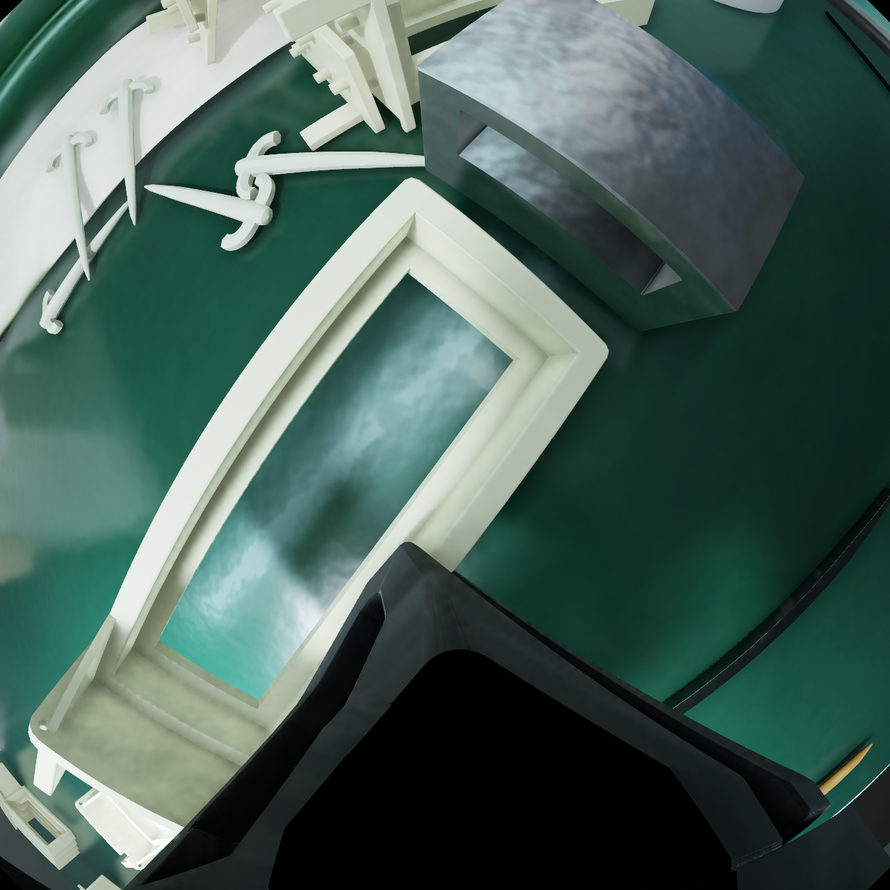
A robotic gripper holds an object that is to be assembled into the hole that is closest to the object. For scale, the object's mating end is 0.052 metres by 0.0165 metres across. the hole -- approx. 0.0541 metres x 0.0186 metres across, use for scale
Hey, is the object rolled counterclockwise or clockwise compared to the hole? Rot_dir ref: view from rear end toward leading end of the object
Clockwise
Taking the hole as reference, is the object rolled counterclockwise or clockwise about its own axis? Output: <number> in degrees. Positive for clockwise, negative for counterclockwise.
9
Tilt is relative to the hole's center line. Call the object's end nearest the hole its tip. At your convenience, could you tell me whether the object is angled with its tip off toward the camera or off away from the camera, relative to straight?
Away
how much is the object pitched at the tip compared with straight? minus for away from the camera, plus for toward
-8°
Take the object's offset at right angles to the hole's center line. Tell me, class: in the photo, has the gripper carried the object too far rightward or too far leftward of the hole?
It has carried it too far leftward.
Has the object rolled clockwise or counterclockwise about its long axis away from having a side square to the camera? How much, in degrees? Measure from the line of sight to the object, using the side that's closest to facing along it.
7 degrees clockwise
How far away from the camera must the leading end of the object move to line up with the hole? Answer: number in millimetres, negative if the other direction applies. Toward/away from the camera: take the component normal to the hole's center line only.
-3.2
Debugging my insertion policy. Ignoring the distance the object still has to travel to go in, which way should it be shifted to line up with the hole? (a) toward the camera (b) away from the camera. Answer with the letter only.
a
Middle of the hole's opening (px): [563, 204]
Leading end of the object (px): [504, 270]
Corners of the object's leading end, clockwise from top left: [412, 173], [612, 349], [572, 354], [400, 207]
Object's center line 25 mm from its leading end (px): [429, 364]
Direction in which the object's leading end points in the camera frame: [0.60, -0.80, 0.03]
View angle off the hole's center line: 61 degrees
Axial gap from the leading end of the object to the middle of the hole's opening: 19.2 mm
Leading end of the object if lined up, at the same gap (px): [509, 269]
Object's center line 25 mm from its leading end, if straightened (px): [429, 366]
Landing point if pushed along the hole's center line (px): [556, 207]
